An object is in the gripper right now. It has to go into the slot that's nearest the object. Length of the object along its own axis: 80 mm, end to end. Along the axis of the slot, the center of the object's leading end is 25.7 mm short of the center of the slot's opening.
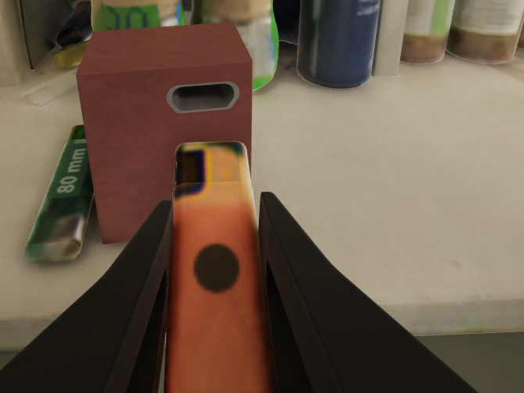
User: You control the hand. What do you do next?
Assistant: Tilt the object's rear end 7° right and 14° toward the camera, pivoting on its leading end. Move the object 1 mm right and 4 mm toward the camera. Then guide it straight in.
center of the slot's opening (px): (203, 97)
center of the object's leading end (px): (210, 149)
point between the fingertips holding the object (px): (215, 215)
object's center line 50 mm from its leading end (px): (219, 345)
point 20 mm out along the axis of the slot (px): (209, 129)
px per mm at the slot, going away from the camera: 2.3
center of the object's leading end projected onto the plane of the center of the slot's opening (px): (202, 105)
